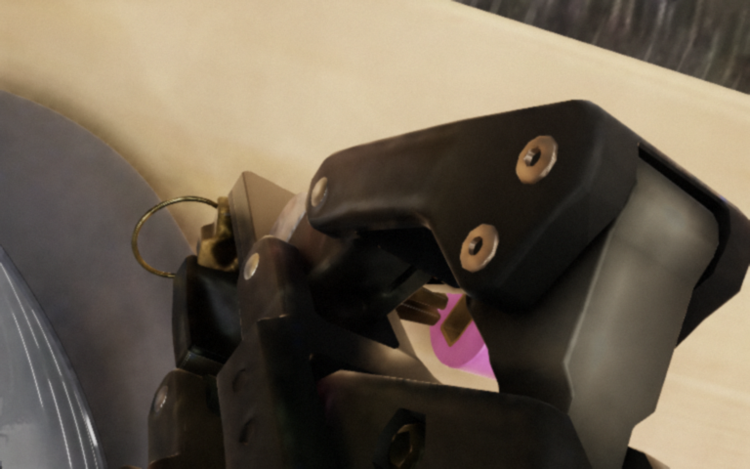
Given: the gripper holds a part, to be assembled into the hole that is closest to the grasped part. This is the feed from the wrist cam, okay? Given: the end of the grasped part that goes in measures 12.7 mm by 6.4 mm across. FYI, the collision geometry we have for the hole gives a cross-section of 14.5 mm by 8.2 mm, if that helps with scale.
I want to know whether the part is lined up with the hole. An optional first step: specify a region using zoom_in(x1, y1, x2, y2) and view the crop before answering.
zoom_in(370, 250, 510, 390)
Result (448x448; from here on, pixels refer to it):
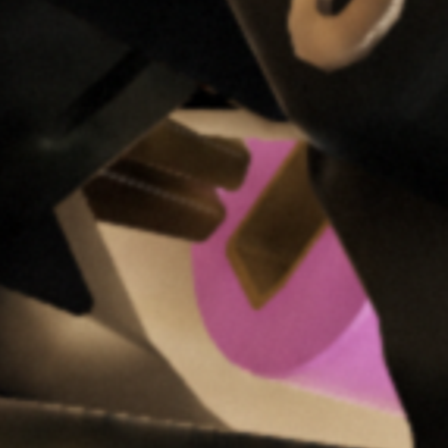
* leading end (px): [226, 185]
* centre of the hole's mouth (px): [293, 209]
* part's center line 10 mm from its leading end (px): [126, 152]
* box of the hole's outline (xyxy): [236, 120, 351, 294]
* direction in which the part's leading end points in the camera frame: [0.83, 0.31, 0.46]
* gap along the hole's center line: 9 mm
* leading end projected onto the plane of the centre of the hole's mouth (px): [310, 213]

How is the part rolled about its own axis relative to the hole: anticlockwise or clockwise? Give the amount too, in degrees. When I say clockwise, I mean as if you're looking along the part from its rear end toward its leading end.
clockwise, 2°

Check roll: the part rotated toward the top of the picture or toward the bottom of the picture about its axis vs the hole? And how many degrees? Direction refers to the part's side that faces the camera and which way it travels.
down, 2°

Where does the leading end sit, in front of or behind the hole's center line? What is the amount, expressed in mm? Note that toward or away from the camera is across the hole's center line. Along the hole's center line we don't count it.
in front, 2 mm

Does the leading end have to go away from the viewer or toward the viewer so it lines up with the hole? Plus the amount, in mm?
away, 2 mm
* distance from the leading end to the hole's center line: 2 mm
